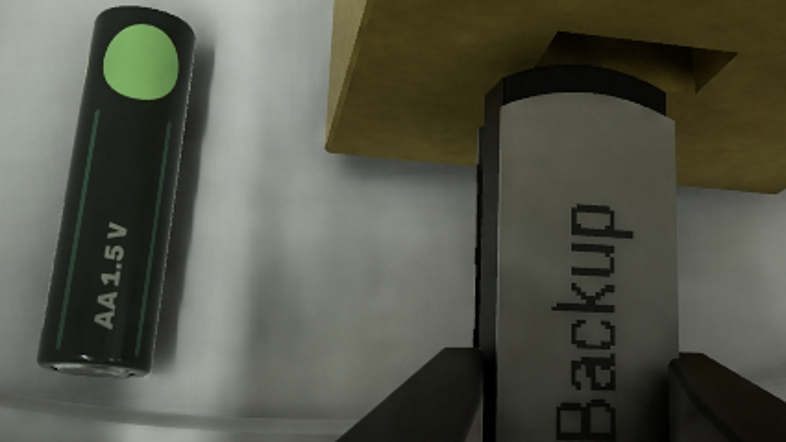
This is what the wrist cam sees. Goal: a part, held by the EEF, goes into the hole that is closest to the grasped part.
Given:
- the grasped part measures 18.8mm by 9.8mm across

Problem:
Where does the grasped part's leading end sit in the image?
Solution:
(574,74)
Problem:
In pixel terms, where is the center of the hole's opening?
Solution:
(631,64)
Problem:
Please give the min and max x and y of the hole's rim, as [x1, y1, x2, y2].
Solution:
[528, 30, 739, 94]
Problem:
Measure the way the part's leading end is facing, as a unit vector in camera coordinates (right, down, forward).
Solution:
[0.03, -0.98, 0.20]
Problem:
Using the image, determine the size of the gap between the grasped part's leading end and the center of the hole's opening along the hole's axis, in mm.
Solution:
1
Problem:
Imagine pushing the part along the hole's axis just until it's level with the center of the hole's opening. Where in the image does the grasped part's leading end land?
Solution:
(574,66)
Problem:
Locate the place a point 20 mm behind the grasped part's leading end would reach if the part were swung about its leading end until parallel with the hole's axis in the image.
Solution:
(578,254)
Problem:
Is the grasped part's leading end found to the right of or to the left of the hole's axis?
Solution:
left
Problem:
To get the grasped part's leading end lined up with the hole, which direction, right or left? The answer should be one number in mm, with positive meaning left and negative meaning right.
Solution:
-6
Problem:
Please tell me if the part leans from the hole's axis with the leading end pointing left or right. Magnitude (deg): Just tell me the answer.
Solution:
2° right
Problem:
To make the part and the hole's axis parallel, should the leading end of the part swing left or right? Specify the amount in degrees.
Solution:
2° left
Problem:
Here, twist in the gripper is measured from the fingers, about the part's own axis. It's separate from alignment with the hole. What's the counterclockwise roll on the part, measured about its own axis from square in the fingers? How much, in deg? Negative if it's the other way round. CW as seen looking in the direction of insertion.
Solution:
-15
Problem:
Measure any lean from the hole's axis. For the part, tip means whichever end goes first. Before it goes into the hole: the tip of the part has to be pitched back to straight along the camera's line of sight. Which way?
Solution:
Away from the lens
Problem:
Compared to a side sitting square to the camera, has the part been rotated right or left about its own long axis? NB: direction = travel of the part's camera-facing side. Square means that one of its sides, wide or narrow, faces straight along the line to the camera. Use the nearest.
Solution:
right
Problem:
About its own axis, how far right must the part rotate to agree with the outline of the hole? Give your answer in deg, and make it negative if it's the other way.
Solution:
-1
